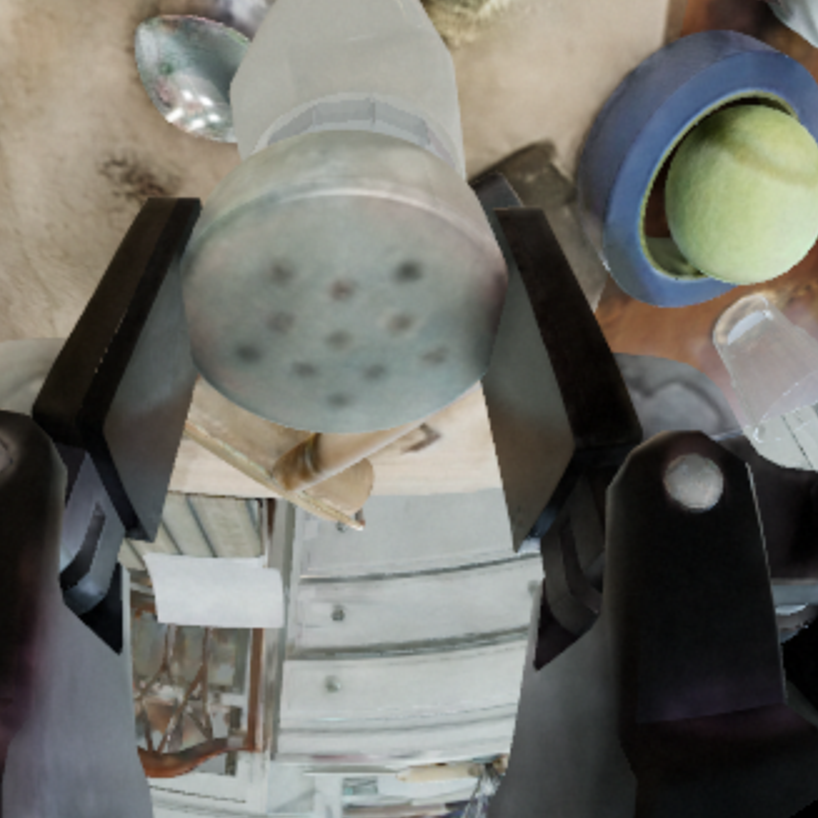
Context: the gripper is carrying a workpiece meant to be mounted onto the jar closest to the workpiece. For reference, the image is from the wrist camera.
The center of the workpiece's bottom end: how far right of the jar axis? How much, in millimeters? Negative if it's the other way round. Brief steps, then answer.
Leading end at (341, 259), jar at (355, 218)
Gap along the axis ≈ 14.5 mm
Pushed straight on, it lands at (341, 204)
Its miss has a component of 13.9 px left
Scale that way ≈ 6.24 px/mm
Offset = 13.9 / 6.24 = 2.2 mm
So: -2.2
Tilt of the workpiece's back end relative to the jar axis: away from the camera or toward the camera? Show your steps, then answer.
If it were straight, the workpiece would be seen about 38° from end-on
It's seen about 34° from end-on
Its back end leans 38 - 34 = 4° toward the camera, so its leading end points away from the camera
So: Toward
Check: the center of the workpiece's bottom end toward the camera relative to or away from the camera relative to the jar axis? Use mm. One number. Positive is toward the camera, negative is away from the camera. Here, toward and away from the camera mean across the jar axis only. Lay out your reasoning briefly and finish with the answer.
Leading end at (341, 259), jar at (355, 218)
Gap along the axis ≈ 14.5 mm
Pushed straight on, it lands at (341, 204)
Its miss has a component of 14.5 px toward the camera
Scale that way ≈ 5.2 px/mm
Offset = 14.5 / 5.2 = 2.8 mm
So: 2.8
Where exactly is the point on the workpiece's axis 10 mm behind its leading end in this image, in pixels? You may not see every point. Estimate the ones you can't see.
(341, 304)
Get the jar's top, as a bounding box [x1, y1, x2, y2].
[248, 119, 462, 299]
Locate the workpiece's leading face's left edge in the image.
(196, 258)
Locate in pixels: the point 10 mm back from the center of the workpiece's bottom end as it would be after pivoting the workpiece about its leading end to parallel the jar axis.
(340, 307)
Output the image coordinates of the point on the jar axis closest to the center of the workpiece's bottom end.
(357, 275)
